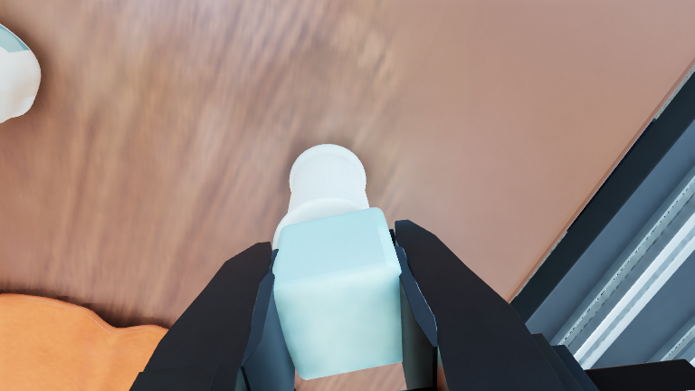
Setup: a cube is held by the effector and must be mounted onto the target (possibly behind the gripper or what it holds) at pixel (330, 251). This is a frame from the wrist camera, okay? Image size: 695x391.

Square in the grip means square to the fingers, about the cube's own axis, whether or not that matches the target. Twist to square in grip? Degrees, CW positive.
+6.4°
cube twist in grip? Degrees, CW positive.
-6.4°
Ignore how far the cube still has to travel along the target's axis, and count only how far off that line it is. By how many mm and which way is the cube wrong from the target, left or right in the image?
2.5 mm right
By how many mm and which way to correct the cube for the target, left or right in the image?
2.5 mm left
